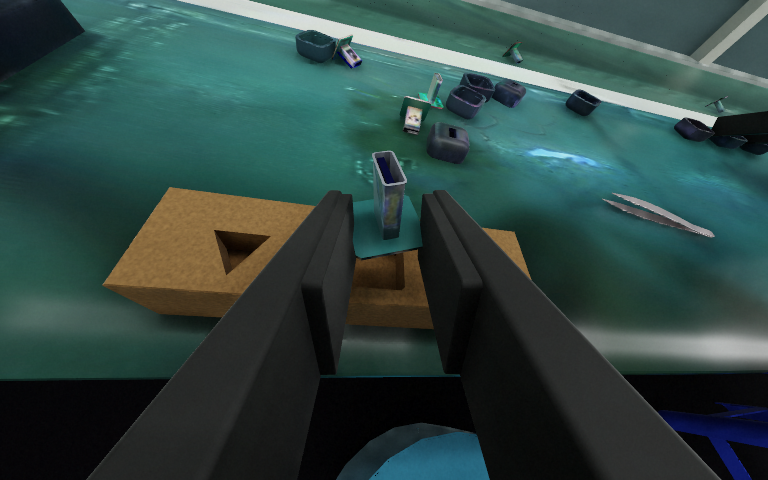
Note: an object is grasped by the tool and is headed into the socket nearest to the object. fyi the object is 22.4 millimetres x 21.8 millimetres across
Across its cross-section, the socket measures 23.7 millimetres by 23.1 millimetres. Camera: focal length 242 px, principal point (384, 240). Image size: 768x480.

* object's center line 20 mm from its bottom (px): (386, 176)

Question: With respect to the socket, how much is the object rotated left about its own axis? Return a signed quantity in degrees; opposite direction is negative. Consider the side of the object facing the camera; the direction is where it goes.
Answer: -14

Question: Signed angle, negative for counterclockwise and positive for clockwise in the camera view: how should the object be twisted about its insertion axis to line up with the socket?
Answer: 14°

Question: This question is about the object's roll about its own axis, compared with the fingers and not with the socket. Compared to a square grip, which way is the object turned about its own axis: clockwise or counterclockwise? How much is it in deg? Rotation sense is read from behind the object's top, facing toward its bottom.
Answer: counterclockwise, 14°

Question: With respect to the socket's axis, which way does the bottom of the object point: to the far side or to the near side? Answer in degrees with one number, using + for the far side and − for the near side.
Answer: -2
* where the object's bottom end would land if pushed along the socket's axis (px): (373, 260)
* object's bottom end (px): (384, 228)
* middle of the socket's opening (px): (375, 259)
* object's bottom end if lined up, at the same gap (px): (386, 227)
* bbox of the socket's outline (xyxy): [342, 231, 405, 290]

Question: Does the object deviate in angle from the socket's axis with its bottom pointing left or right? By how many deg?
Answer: right, 11°
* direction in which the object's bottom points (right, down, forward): [-0.02, 0.61, 0.79]

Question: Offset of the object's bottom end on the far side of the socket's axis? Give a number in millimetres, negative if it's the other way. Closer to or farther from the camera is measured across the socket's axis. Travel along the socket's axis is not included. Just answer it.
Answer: -0.4
